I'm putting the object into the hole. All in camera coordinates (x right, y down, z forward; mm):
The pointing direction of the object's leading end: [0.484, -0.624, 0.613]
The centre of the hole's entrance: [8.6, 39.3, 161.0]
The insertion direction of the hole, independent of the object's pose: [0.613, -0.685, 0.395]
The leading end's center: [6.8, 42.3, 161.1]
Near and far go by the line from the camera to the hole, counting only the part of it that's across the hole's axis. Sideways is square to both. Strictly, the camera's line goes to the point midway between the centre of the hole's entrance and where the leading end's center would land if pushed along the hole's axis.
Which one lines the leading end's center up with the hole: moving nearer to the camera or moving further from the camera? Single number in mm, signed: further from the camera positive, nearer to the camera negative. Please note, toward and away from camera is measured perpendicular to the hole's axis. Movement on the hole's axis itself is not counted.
-2

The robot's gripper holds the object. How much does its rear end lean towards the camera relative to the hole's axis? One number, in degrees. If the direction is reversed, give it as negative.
14

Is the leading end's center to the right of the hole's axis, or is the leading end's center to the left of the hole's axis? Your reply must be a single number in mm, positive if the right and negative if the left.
0

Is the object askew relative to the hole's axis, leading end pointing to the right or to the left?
left
